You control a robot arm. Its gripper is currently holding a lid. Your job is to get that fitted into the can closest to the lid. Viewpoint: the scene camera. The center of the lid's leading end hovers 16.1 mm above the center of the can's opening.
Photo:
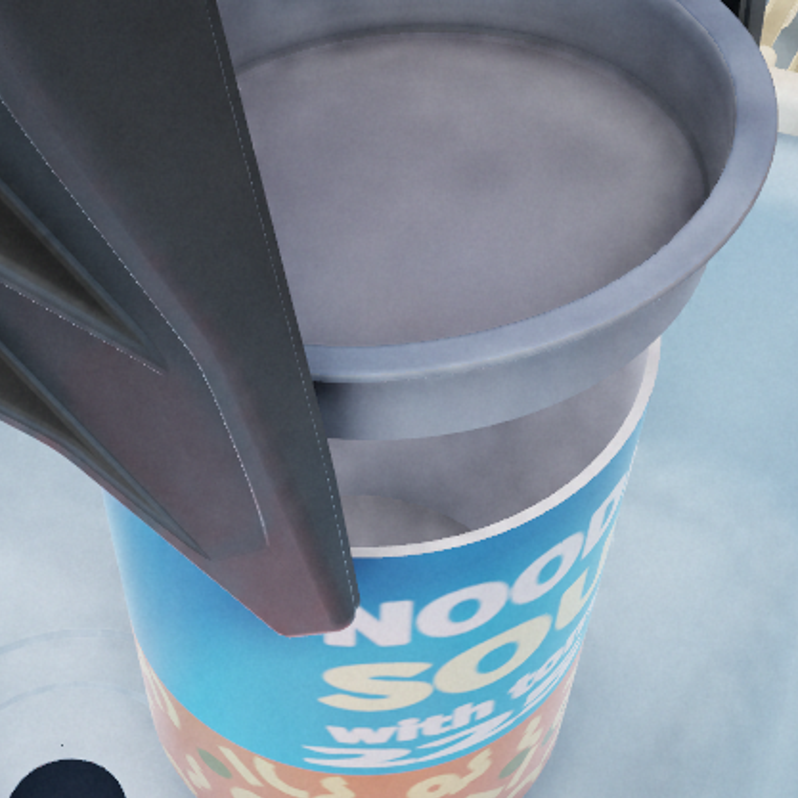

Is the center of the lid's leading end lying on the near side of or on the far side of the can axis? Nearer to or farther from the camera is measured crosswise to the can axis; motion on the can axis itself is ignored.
near side

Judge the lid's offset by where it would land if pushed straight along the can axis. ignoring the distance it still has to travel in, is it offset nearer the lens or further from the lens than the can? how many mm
nearer the lens, 1.5 mm

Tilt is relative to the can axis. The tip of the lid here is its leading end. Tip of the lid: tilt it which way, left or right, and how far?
5.3° to the left

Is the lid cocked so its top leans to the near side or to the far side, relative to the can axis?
far side

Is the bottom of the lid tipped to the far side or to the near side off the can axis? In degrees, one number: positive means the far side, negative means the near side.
-4.3

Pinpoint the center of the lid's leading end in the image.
[391, 211]

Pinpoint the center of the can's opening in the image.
[359, 312]

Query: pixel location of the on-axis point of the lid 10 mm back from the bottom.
[385, 125]

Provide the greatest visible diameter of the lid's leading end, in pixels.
625

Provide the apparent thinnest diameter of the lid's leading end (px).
398

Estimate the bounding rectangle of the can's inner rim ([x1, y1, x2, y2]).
[81, 126, 649, 545]

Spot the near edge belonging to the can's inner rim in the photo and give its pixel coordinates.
[350, 550]

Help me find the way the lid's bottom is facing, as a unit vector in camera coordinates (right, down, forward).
[0.17, 0.65, 0.74]

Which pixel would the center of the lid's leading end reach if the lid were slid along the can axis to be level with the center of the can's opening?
[387, 323]
